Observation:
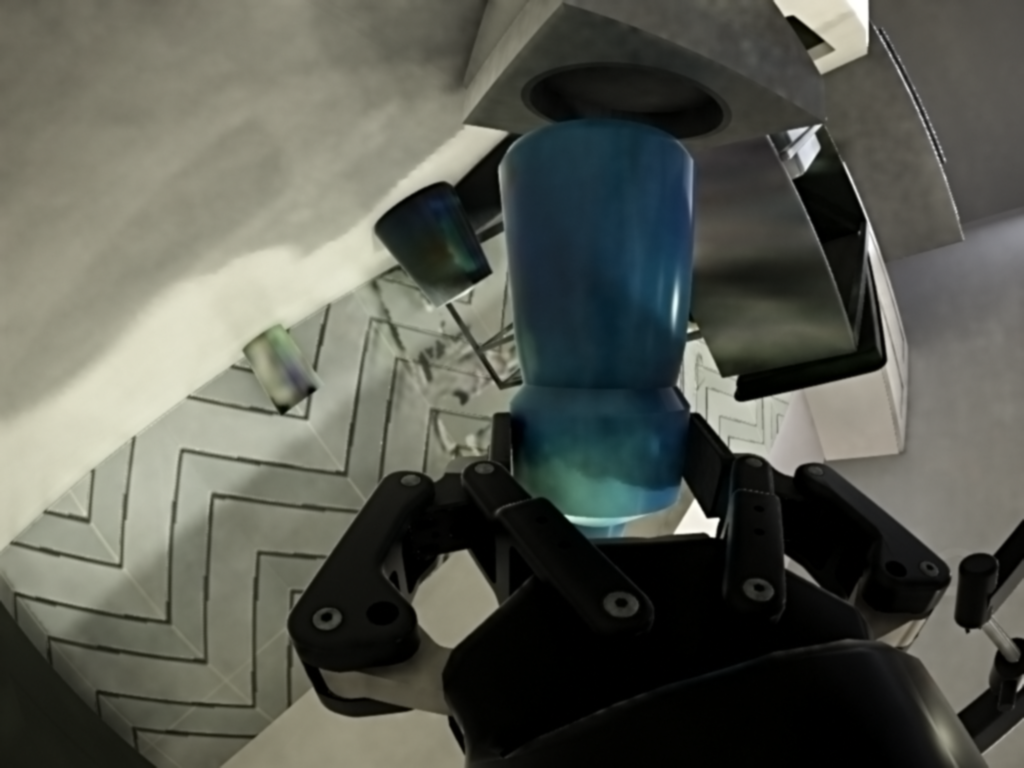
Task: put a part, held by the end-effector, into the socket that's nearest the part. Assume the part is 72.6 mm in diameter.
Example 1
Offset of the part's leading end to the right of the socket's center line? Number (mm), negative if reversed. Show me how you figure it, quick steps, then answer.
Leading end at (597, 159), socket at (626, 109)
Gap along the axis ≈ 21.9 mm
Pushed straight in, it lands at (601, 106)
Its miss has a component of 24.9 px to the left
Scale that way ≈ 2.65 px/mm
Offset = 24.9 / 2.65 = 9.4 mm
So: -9.4
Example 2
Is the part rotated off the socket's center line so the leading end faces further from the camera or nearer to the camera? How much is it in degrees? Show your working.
If it were straight, the part would be seen about 75° from end-on
It's seen about 67° from end-on
Its rear end leans 75 - 67 = 8° nearer to the camera, so its leading end points further from the camera
So: 8 degrees further
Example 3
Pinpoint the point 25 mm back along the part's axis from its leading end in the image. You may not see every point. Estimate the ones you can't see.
(599, 222)
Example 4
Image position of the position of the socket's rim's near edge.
(632, 67)
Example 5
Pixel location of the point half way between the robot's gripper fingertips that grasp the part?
(596, 431)
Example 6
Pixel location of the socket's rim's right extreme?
(721, 123)
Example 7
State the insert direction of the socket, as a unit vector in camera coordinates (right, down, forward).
[0.10, -0.97, -0.22]
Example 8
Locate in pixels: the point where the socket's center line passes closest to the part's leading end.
(622, 162)
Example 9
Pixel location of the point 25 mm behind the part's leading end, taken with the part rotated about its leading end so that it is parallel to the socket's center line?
(590, 223)
